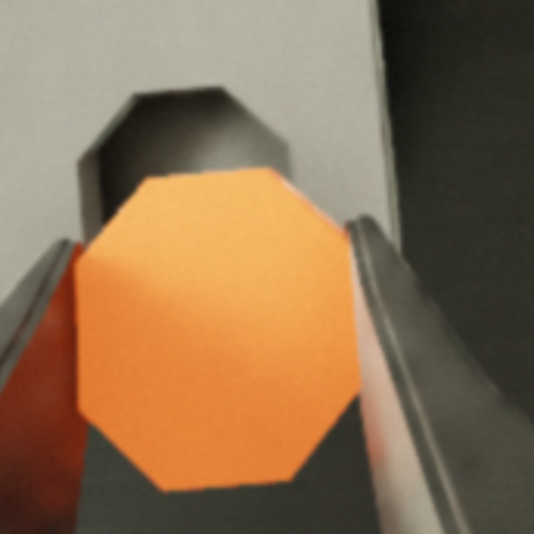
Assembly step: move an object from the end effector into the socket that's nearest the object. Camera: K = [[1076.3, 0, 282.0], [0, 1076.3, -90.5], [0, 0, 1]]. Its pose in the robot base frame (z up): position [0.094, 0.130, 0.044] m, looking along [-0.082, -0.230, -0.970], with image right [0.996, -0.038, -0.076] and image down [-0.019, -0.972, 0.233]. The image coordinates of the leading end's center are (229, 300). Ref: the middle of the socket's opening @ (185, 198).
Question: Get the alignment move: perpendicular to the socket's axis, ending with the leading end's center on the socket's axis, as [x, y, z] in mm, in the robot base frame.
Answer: [-11.0, 5.0, -1.6]

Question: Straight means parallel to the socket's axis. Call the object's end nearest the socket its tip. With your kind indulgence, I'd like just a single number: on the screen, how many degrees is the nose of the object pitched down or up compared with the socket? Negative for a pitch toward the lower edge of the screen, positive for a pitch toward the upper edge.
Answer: -9°

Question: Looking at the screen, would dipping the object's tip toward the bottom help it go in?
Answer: No

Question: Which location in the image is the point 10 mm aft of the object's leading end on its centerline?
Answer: (223, 311)

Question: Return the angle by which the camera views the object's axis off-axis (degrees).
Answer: 8

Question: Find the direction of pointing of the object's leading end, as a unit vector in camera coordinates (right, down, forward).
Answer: [0.02, 0.23, 0.97]

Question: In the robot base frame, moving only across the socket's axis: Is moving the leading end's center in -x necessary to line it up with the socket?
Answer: yes

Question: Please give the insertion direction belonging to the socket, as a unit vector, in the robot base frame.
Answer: [0.00, -0.30, -0.95]

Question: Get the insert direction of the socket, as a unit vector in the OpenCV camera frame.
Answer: [0.08, 0.07, 0.99]

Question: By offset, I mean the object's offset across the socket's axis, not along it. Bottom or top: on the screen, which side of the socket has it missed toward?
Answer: bottom

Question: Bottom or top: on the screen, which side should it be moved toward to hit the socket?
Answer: top

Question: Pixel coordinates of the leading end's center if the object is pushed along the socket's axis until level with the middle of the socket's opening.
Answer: (259, 234)

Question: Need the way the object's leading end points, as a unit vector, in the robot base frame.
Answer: [-0.06, -0.45, -0.89]

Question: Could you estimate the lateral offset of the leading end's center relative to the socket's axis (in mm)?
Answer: 12.2
